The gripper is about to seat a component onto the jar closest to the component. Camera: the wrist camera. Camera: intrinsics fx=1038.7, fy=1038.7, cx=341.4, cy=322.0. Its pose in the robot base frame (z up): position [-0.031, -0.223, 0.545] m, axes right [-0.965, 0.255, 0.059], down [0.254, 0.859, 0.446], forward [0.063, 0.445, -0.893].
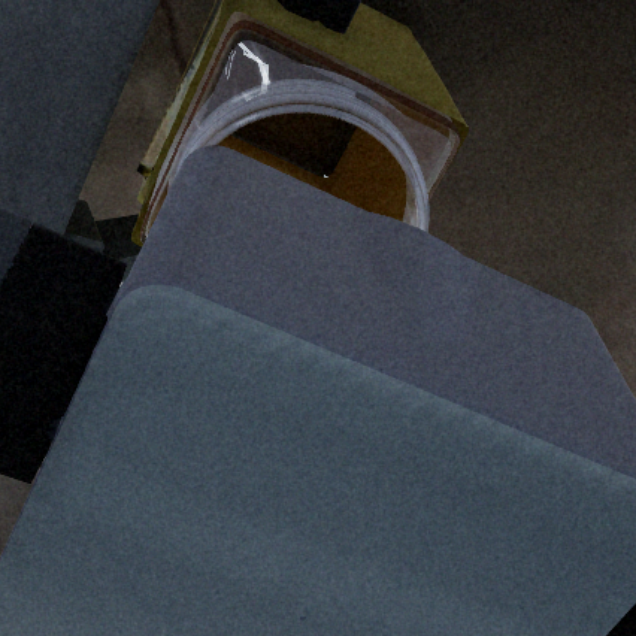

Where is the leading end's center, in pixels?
(310, 399)

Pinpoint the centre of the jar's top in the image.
(300, 230)

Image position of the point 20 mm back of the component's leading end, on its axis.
(306, 511)

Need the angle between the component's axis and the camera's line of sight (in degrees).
36

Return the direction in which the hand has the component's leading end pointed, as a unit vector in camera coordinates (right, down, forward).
[0.00, -0.52, 0.85]

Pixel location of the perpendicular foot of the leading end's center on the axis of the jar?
(314, 450)

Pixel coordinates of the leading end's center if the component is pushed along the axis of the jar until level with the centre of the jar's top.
(297, 193)

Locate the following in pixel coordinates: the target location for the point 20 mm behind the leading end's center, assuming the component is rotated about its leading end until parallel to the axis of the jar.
(316, 497)

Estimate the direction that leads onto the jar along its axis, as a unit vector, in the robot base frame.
[0.00, 0.00, -1.00]

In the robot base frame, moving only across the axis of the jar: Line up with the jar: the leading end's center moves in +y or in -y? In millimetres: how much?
7 mm +y

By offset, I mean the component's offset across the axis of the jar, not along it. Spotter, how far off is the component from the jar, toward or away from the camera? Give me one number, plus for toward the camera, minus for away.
+7 mm

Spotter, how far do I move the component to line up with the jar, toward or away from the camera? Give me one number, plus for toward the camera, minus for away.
-7 mm

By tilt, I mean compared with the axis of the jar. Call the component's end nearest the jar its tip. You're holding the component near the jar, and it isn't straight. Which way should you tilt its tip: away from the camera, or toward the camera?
away

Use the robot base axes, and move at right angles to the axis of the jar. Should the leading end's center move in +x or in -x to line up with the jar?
+x

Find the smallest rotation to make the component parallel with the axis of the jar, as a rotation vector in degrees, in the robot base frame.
[4, -4, 0]
